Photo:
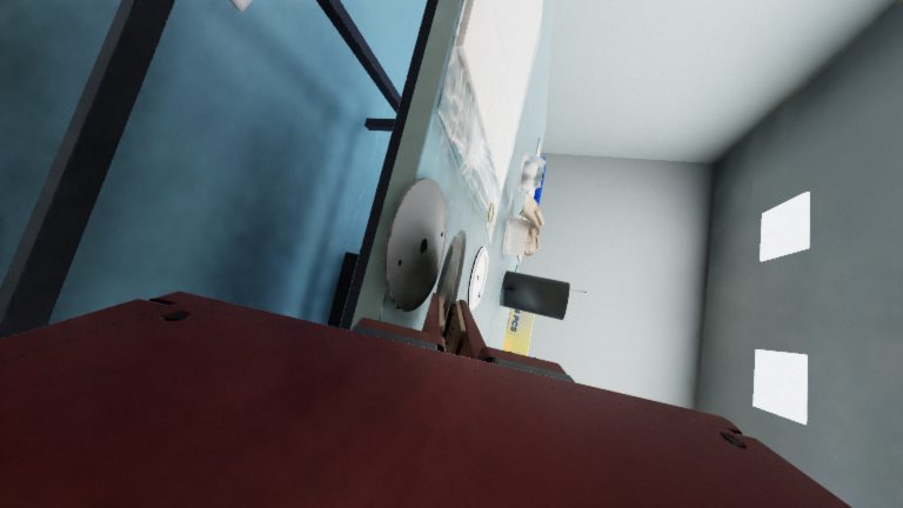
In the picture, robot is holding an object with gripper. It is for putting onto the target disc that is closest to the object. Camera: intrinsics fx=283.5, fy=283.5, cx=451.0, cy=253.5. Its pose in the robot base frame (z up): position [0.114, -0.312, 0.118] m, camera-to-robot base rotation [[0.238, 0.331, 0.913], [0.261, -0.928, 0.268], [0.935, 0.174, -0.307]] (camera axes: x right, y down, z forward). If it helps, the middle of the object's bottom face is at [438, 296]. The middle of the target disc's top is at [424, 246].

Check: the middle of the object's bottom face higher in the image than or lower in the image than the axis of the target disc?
Lower
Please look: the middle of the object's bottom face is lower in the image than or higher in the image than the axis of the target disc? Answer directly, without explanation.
Lower
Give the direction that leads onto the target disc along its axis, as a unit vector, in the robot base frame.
[0.00, 0.00, -1.00]
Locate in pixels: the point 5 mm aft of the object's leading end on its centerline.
[446, 298]
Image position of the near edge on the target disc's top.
[391, 233]
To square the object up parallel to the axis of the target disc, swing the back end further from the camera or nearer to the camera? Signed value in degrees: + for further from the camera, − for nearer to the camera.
-23
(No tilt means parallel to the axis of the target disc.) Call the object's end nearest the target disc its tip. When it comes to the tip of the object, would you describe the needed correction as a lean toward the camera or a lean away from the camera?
Away
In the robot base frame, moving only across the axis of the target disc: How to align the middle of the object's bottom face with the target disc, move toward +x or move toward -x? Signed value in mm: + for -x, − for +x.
3.2
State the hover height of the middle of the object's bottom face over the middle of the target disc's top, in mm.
19.7 mm
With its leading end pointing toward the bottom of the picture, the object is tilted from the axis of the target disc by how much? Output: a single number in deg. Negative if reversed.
-2
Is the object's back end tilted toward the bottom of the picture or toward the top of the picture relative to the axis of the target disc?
Down
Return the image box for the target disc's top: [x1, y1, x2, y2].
[388, 178, 448, 311]
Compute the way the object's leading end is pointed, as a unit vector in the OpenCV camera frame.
[-0.96, -0.25, -0.09]
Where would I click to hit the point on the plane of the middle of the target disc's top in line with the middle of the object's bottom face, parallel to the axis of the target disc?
[412, 290]
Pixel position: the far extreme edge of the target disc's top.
[444, 255]
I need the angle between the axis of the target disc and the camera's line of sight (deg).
66 degrees
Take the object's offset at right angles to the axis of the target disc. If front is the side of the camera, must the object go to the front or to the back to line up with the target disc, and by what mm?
To the back, 3.4 mm.
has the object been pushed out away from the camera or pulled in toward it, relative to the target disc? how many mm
pulled in toward the camera, 3.4 mm
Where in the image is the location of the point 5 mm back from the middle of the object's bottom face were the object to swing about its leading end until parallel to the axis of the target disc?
[445, 298]
